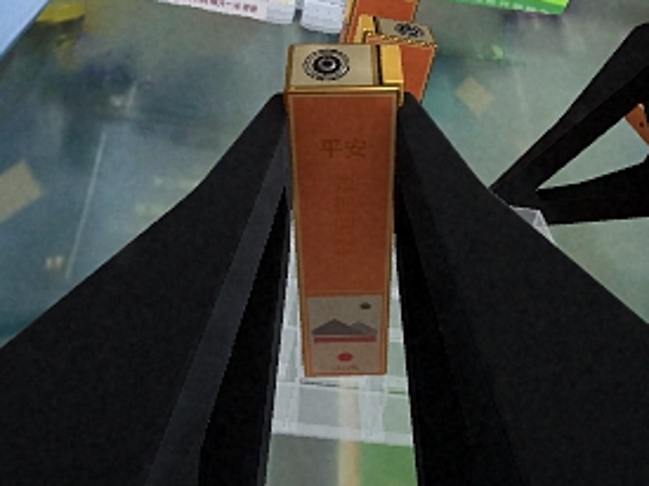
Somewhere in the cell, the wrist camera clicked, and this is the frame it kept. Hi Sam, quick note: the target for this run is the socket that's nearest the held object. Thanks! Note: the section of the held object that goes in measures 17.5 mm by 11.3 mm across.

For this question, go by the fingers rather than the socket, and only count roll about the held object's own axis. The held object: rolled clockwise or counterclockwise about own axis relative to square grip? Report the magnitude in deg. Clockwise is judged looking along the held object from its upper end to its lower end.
1° counterclockwise
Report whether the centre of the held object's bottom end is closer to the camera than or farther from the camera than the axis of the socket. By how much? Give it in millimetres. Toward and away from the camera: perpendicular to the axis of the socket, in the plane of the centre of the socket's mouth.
2.1 mm closer
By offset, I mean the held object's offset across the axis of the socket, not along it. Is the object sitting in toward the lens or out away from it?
in
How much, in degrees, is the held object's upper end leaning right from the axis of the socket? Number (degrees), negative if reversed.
-9
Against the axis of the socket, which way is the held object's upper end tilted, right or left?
Left
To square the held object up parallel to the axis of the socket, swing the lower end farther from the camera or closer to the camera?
Closer
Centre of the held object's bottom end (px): [345, 350]
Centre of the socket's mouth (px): [341, 359]
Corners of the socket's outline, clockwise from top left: [300, 329], [379, 339], [384, 392], [299, 382]
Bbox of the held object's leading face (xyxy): [303, 323, 387, 379]
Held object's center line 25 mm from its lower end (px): [344, 281]
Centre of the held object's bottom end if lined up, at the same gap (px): [346, 341]
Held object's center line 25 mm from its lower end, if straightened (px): [371, 257]
